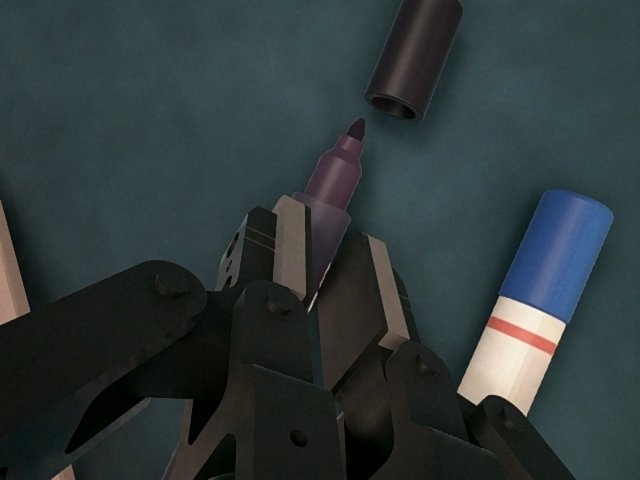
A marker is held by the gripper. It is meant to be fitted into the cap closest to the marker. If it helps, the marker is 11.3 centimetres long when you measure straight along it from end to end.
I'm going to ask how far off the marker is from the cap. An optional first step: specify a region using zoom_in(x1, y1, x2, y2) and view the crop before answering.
zoom_in(300, 50, 540, 290)
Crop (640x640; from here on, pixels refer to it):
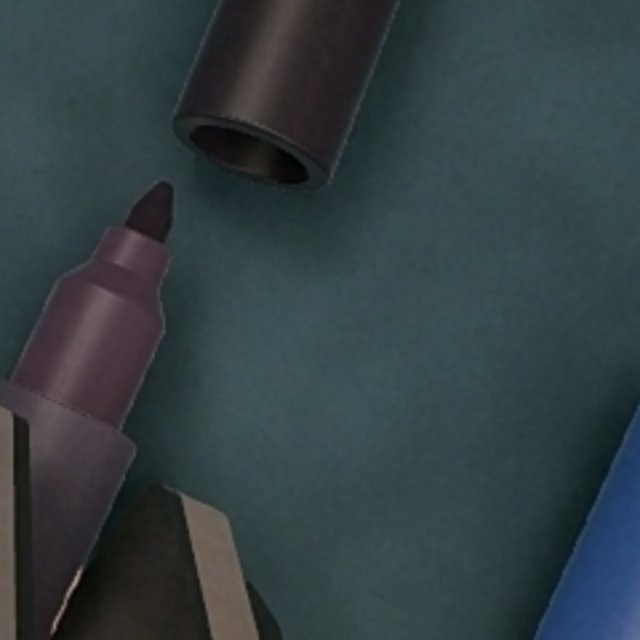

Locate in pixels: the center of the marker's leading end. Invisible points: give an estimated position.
(166, 183)

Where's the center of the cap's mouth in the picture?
(248, 155)

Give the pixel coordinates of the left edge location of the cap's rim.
(191, 132)

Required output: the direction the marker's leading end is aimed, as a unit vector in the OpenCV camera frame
[0.41, -0.91, 0.07]

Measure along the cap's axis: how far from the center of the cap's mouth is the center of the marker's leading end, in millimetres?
6.9 mm

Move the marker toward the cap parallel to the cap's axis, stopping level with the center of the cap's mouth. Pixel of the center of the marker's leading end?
(191, 120)

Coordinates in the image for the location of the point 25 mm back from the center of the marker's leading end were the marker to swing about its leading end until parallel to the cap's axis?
(75, 414)

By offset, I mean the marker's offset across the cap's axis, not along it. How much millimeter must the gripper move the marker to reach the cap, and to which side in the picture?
6.7 mm to the right

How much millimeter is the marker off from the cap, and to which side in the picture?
6.7 mm to the left

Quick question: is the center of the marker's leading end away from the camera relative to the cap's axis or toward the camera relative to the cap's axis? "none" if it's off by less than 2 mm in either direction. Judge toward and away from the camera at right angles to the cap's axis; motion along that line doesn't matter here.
Toward

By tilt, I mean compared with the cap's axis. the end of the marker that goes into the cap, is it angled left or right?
right

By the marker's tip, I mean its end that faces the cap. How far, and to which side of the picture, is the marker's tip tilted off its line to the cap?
3° to the right
